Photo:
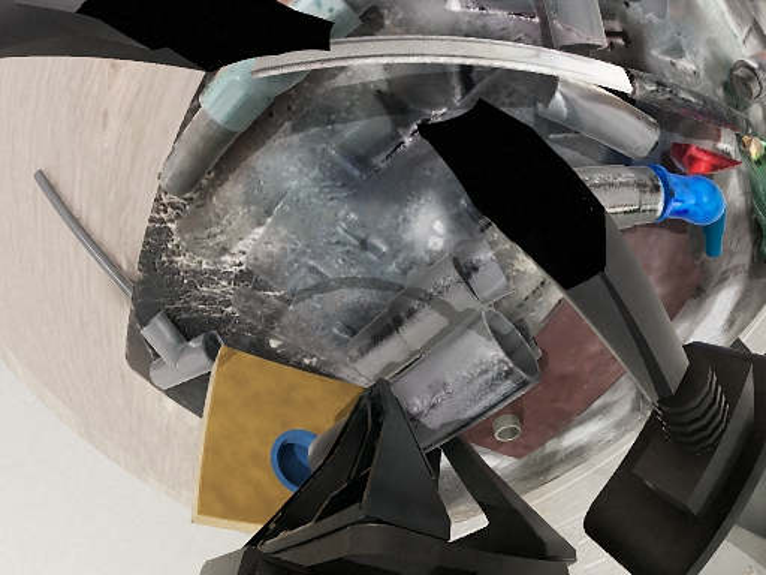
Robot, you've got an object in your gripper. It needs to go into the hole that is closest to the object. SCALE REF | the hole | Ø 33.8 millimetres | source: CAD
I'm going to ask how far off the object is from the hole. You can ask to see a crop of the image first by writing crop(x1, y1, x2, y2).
crop(250, 245, 580, 575)
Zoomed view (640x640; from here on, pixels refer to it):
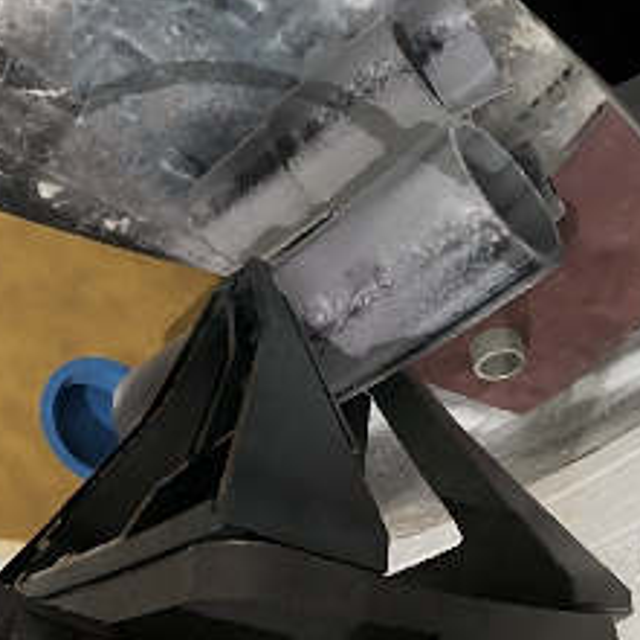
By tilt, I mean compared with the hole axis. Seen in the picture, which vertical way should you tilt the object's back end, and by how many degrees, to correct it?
Up, 4°
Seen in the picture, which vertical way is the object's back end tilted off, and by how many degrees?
Down, 4°
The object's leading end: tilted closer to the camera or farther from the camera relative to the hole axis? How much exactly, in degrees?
2 deg closer
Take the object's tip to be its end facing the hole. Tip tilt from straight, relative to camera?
2° toward the camera.
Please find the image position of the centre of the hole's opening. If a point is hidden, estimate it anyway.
(108, 420)
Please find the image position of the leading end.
(166, 421)
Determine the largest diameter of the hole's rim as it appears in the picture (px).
118
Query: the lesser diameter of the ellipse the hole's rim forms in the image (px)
96
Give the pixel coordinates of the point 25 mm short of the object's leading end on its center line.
(223, 387)
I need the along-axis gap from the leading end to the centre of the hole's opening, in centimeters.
2.4
